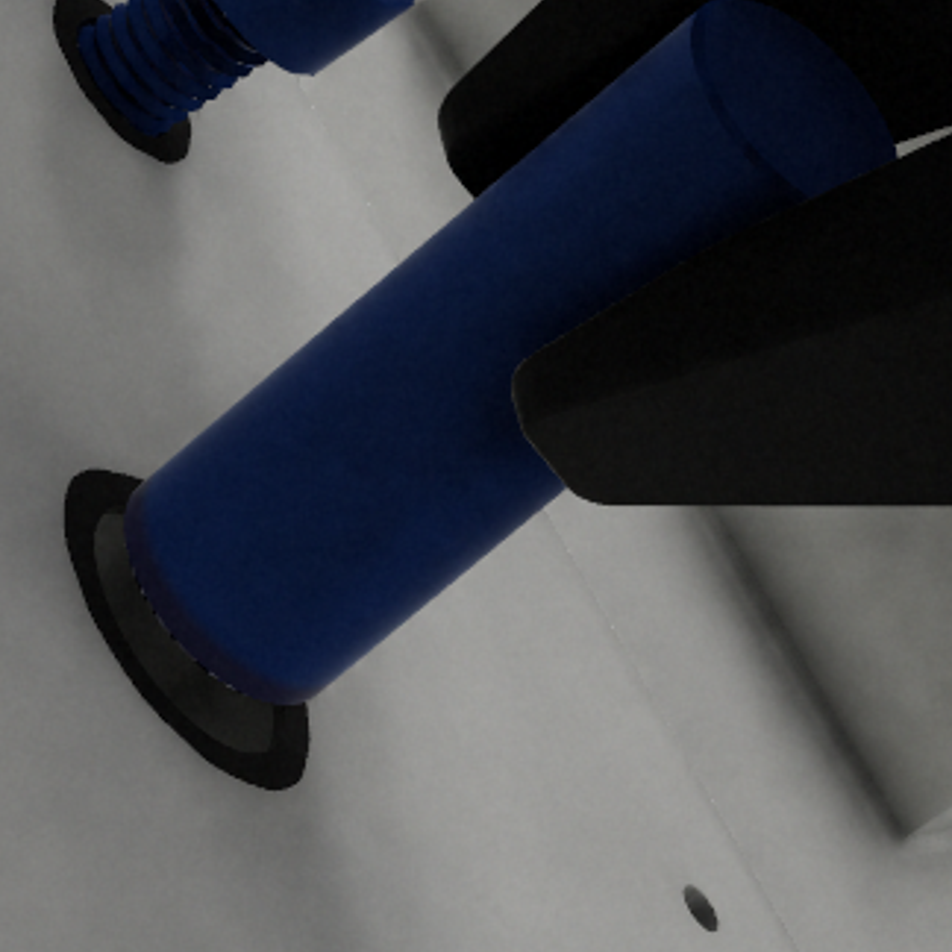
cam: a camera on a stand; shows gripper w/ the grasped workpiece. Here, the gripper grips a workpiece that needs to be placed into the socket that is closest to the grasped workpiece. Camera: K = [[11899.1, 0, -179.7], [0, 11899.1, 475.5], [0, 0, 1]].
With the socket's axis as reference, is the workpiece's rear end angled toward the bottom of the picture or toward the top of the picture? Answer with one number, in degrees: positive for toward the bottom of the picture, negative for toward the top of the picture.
-5

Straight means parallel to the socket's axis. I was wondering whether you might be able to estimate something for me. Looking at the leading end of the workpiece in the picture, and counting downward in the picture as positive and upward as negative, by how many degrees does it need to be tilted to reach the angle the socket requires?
-5°

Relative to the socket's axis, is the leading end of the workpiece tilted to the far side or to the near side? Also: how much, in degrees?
7° to the far side

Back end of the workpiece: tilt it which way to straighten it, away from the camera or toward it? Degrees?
Away from the camera, 7°

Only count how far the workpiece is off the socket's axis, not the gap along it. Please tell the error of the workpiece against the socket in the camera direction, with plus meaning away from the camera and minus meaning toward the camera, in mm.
-2.2 mm
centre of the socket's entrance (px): [190, 629]
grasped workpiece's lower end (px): [222, 595]
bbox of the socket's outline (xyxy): [94, 504, 284, 754]
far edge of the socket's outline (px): [239, 595]
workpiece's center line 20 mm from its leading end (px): [448, 403]
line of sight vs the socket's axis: 66°
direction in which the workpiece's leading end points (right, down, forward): [-0.63, 0.56, 0.53]
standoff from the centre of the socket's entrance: 4.0 mm
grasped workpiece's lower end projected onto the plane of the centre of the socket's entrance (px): [171, 629]
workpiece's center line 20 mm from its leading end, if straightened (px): [482, 417]
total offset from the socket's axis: 2.3 mm
